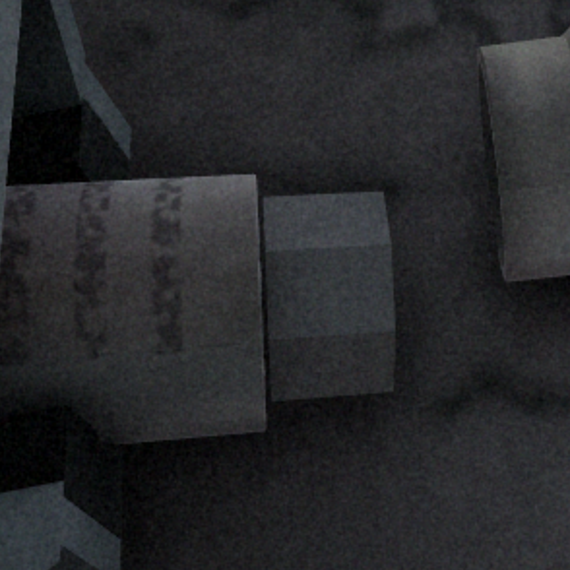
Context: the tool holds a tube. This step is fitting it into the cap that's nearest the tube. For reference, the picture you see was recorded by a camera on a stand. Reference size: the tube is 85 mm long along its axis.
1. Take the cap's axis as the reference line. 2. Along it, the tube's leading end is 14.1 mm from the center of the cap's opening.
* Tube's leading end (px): [385, 292]
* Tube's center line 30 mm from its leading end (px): [111, 310]
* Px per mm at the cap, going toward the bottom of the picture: 8.2
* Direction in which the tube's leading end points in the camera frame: [0.97, -0.04, 0.22]
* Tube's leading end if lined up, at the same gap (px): [375, 178]
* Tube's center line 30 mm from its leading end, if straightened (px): [118, 326]
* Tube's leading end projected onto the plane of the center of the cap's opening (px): [507, 276]
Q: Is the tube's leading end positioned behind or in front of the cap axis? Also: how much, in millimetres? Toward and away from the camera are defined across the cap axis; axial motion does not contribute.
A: Can't tell exactly from this view: somewhere between 11 mm in front and 5 mm behind. A closer look or another angle would help.
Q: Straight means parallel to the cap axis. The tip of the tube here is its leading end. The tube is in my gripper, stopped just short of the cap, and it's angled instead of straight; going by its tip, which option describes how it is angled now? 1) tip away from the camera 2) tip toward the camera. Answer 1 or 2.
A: 1
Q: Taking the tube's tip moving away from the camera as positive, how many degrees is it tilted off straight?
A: 7.0°
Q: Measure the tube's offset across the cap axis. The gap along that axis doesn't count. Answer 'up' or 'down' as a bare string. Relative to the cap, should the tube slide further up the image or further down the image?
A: up
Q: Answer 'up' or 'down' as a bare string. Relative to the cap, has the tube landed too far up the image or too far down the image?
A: down
